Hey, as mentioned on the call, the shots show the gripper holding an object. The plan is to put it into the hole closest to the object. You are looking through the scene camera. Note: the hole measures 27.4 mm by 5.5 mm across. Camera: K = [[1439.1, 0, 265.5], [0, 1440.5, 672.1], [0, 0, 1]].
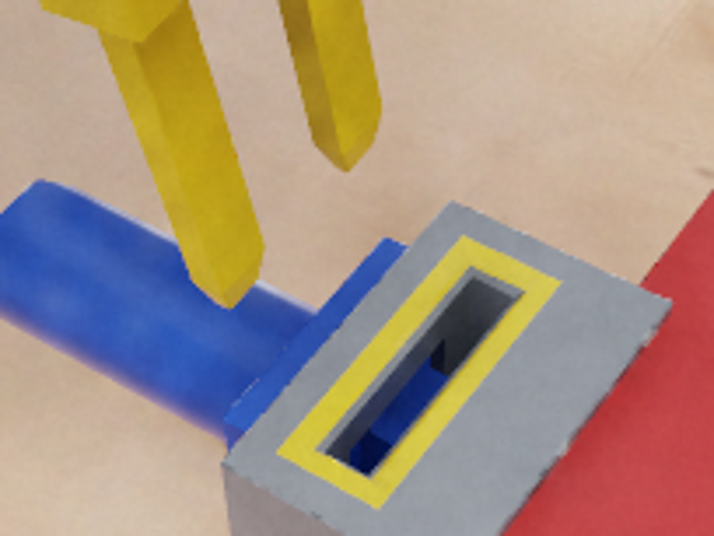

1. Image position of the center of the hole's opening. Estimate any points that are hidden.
(422, 364)

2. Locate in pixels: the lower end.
(298, 223)

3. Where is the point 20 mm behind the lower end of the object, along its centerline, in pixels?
(249, 51)

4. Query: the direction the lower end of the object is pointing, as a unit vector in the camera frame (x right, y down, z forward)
[0.22, 0.47, 0.86]

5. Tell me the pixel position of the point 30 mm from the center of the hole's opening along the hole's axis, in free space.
(439, 123)

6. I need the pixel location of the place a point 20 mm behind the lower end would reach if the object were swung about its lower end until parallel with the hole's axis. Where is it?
(290, 47)

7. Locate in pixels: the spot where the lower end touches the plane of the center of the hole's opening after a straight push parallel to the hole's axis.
(301, 301)

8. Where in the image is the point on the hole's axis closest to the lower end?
(428, 289)

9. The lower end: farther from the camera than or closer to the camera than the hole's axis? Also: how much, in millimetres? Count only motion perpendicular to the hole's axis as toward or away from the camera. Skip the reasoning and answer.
Farther, 8.5 mm

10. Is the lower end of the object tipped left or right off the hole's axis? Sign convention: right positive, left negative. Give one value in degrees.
10

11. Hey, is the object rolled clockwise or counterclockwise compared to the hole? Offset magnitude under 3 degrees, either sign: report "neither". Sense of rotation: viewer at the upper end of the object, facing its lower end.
neither

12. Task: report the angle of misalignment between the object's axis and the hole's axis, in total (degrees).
10 degrees
